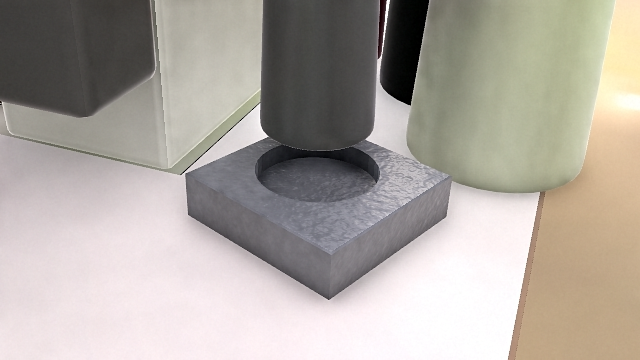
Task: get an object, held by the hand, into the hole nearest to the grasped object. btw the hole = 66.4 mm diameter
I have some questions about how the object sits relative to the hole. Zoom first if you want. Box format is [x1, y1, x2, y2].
[160, 0, 490, 330]
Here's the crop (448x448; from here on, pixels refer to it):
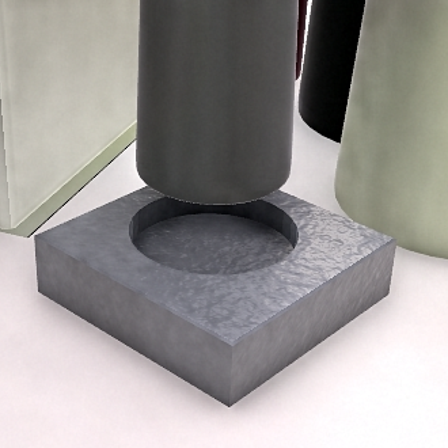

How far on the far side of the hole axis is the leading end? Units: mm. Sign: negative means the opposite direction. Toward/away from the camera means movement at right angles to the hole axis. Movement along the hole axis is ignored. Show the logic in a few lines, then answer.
Leading end at (213, 169), hole at (213, 229)
Gap along the axis ≈ 17.0 mm
Pushed straight in, it lands at (211, 207)
Its miss has a component of 22.0 px away from the camera
Scale that way ≈ 1.21 px/mm
Offset = 22.0 / 1.21 = 18.2 mm
Final answer: 18.2

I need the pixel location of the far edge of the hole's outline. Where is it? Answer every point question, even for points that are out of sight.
(215, 190)

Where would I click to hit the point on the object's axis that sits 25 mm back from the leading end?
(215, 111)

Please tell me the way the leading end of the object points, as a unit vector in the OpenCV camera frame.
[-0.03, 0.86, 0.51]

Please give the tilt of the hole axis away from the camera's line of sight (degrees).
60

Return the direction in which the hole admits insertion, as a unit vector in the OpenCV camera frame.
[-0.04, 0.86, 0.51]

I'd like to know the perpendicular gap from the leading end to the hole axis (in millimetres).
18.3
